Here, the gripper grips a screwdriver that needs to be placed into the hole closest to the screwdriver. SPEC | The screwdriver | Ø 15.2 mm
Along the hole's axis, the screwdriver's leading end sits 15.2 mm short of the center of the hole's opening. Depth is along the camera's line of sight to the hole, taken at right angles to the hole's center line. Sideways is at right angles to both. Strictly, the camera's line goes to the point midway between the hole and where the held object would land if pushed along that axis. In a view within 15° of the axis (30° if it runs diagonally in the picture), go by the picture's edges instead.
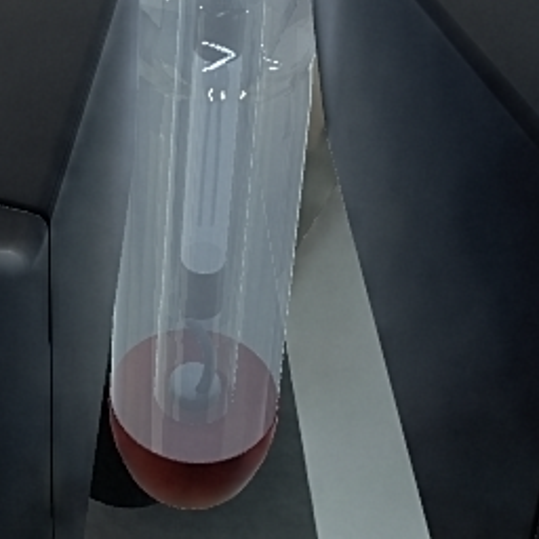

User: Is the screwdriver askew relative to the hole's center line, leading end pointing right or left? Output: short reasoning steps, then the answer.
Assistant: Leading end at [189, 458]
30 mm back along its center line: [207, 210]
If it were straight, that would be at [316, 255]
The difference has a component of 117.2 px left
At about 12.53 px/mm, that's 117.2 / 12.53 = 9.4 mm
Its back end leans asin(9.4 / 30) = 18° that way, so its leading end points right
Final answer: Right

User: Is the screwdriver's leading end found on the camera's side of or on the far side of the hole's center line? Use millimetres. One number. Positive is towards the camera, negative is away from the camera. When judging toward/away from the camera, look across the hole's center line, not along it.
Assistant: 9.2

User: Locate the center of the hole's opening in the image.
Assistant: [117, 433]

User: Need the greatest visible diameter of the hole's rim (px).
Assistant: 160

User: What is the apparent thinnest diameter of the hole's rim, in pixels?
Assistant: 131

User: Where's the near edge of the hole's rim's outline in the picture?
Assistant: [80, 491]

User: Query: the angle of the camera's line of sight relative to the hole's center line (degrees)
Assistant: 37

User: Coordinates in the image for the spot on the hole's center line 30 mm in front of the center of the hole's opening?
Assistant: [219, 253]
